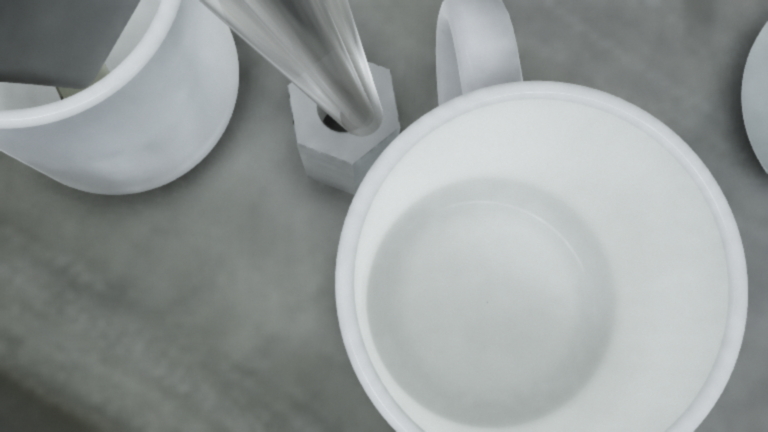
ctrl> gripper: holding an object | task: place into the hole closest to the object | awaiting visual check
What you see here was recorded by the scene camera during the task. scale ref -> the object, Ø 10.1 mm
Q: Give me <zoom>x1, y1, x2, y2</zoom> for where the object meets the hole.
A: <zoom>300, 40, 470, 210</zoom>
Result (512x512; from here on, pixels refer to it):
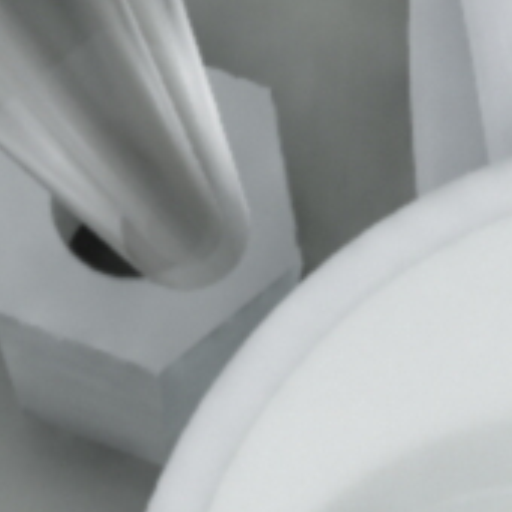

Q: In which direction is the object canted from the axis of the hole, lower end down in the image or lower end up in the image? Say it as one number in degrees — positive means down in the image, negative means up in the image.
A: -9.8

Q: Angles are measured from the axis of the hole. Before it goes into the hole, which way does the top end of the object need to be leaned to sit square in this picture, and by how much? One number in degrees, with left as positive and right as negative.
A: -2.4°

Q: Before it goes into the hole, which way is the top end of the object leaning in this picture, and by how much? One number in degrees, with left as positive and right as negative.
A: 2.4°

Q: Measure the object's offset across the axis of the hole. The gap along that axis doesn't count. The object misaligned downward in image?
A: Yes

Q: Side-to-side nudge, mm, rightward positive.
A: -4.3 mm

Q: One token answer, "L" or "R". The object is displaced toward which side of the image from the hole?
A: R
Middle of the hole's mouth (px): [131, 198]
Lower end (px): [185, 226]
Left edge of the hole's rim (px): [49, 198]
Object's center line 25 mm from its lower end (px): [169, 201]

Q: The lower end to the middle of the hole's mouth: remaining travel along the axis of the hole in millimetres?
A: Unclear when looking along the axis: about 0 to 15 mm. A look from the side would settle it.
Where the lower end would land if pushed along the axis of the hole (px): [185, 229]
